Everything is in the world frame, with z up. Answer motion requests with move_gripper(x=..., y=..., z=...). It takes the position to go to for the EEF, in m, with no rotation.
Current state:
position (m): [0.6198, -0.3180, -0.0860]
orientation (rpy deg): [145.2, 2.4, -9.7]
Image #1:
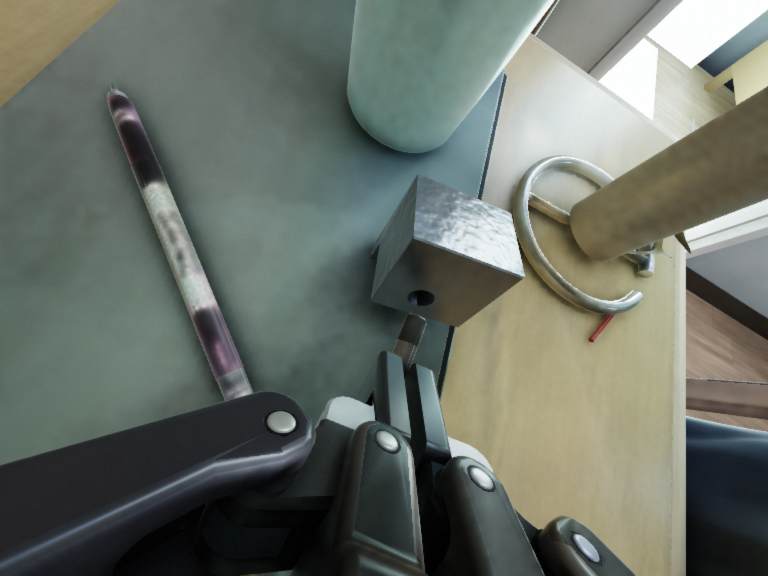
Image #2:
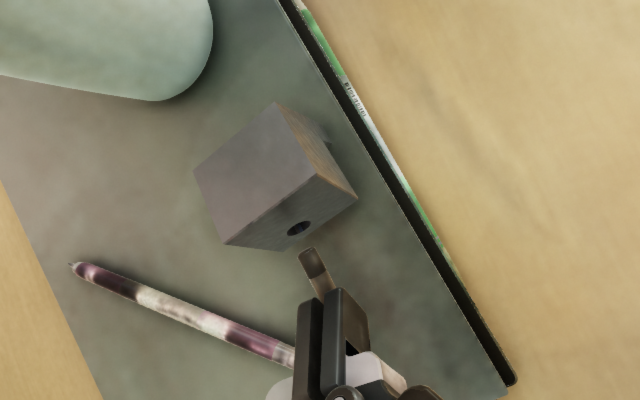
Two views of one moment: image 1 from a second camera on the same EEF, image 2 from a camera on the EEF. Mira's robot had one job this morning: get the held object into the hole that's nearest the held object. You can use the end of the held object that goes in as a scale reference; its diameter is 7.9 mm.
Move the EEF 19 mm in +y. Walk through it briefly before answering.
Now at [0.6198, -0.3180, -0.0860]
Move by [0.0000, 0.0190, 0.0000]
x: 0.6198 + 0.0000 = 0.6198
y: -0.3180 + 0.0190 = -0.2990
z: -0.0860 + 0.0000 = -0.0860
=> move_gripper(x=0.6198, y=-0.2990, z=-0.0860)
